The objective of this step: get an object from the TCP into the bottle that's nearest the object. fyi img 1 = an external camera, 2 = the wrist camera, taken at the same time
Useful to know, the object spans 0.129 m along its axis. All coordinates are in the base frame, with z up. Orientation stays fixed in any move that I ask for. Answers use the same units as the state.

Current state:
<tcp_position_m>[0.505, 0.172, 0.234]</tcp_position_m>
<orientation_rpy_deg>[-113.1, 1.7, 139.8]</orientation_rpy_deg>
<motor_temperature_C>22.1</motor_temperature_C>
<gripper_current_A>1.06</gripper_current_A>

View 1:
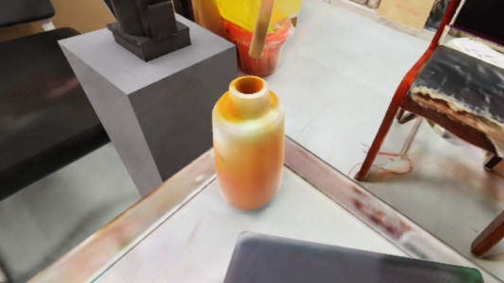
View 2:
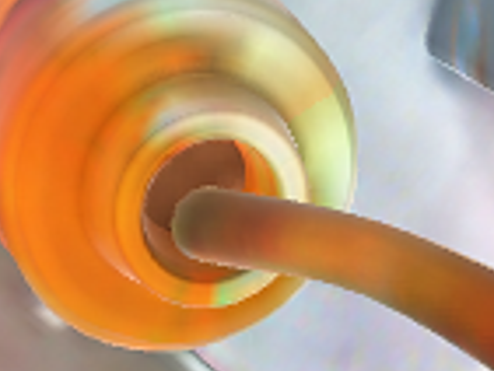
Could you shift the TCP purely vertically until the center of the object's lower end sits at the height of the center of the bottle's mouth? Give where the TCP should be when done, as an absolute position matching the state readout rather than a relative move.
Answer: [0.505, 0.172, 0.216]
